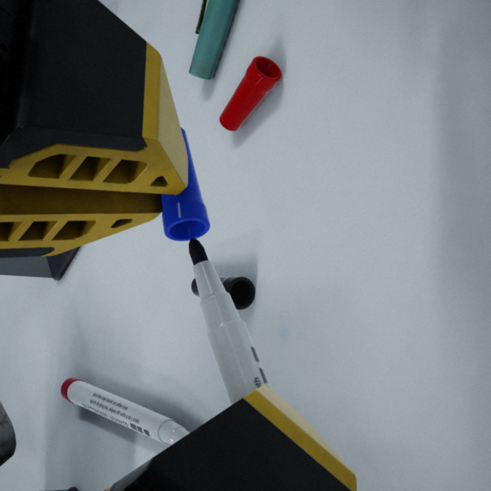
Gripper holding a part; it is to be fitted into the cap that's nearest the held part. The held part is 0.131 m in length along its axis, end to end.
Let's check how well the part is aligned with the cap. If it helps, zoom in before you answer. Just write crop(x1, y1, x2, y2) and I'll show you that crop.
crop(80, 180, 250, 350)
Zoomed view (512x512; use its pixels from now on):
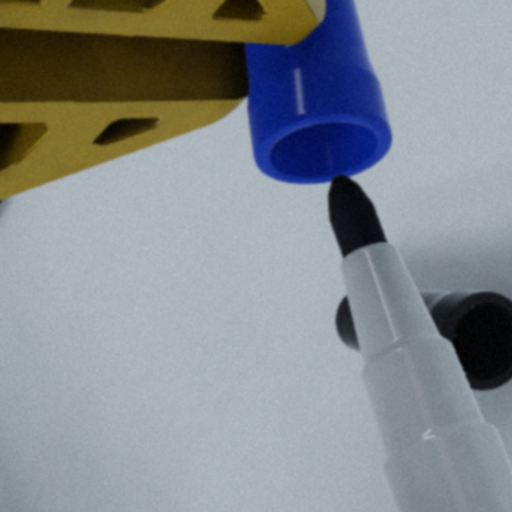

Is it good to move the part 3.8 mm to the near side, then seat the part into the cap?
Not yet. That move goes the wrong way. Swing the part's rear end 9° left and 7° to the near side, pivoting on its leading end. Move the part 3.8 mm to the far side. Then push it straight in.

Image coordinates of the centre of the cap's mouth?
(323, 151)

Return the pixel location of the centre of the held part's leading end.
(338, 176)

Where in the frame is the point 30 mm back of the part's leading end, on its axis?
(442, 456)

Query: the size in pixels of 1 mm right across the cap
10.1

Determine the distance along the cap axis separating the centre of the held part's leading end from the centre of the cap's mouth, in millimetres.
5.2 mm

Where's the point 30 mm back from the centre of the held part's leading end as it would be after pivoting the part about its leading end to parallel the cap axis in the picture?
(390, 457)

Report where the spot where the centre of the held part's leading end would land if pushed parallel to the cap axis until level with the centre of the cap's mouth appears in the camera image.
(329, 130)
